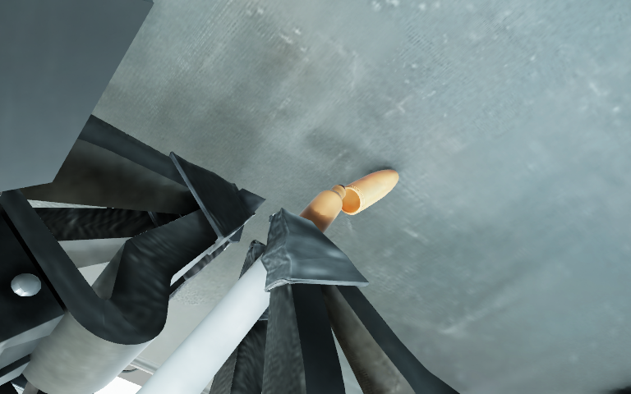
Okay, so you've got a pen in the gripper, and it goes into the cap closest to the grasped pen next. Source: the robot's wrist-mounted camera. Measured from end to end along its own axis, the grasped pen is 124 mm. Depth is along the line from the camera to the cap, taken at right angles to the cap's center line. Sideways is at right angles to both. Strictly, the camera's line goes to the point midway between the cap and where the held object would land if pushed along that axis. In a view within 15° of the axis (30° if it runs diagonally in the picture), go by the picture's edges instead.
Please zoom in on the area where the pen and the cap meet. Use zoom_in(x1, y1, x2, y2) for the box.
zoom_in(270, 110, 390, 230)
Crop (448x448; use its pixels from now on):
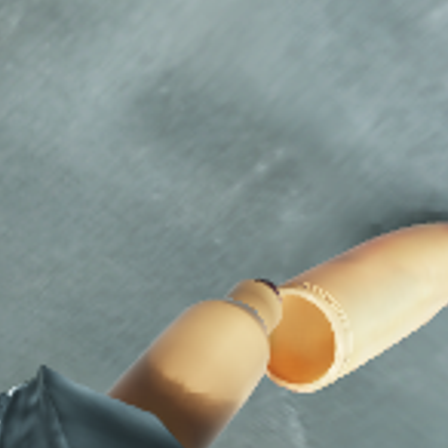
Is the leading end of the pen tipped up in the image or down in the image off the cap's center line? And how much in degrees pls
13.6° up
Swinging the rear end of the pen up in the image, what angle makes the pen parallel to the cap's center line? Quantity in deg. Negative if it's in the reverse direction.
13.6
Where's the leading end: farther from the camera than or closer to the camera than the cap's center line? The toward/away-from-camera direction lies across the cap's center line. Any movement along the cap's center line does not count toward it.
Closer
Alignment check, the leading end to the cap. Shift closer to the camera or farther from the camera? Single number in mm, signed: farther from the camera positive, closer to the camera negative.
5.7
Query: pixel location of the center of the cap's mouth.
(294, 340)
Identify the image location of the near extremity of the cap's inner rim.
(330, 321)
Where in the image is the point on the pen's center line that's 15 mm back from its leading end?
(217, 350)
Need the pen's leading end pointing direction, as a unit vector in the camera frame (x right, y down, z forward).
[0.43, -0.47, 0.77]
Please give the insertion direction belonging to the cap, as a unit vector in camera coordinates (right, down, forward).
[0.53, -0.25, 0.81]
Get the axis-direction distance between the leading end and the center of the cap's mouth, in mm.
7.9
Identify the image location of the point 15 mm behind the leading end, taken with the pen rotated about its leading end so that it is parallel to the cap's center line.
(203, 319)
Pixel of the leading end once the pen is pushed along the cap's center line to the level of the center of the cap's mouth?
(303, 270)
